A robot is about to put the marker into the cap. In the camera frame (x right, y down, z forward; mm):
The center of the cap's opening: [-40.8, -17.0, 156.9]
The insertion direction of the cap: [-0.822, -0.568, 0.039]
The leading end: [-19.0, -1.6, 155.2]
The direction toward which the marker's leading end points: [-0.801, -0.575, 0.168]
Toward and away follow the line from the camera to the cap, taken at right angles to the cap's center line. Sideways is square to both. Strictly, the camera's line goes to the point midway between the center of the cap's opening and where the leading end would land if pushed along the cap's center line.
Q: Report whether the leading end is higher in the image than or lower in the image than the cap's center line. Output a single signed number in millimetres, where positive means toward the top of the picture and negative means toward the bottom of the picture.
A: 0
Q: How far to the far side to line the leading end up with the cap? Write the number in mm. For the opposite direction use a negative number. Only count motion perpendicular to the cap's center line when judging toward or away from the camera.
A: +1
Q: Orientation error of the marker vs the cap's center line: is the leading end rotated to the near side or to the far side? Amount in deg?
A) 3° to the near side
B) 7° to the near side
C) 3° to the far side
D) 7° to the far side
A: D
